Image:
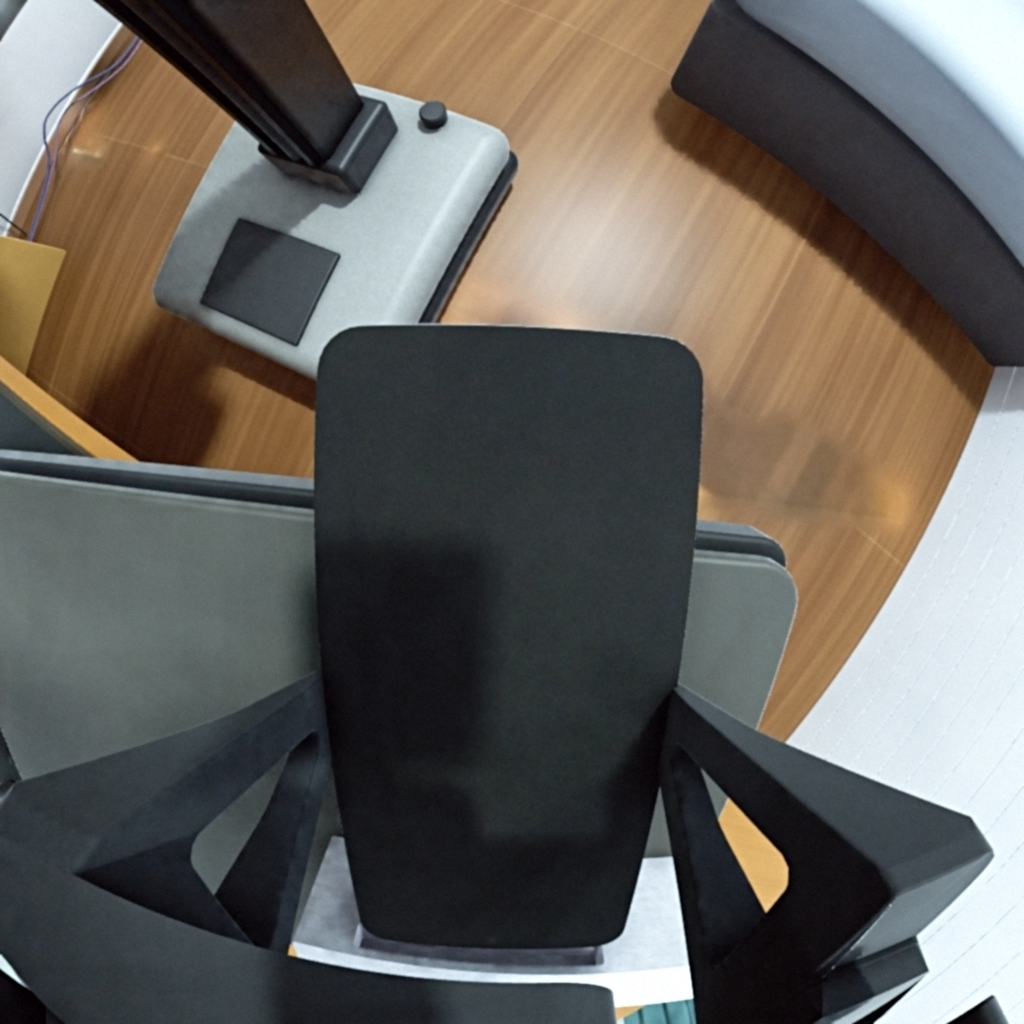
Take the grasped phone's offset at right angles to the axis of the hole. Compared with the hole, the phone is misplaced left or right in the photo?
Right
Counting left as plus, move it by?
3.2 mm
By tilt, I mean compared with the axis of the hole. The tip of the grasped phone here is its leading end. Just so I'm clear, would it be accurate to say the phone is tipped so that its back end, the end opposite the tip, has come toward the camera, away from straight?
No
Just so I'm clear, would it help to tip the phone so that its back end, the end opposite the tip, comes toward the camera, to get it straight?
Yes
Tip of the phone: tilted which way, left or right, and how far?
4° to the right
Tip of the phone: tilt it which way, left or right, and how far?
4° to the left
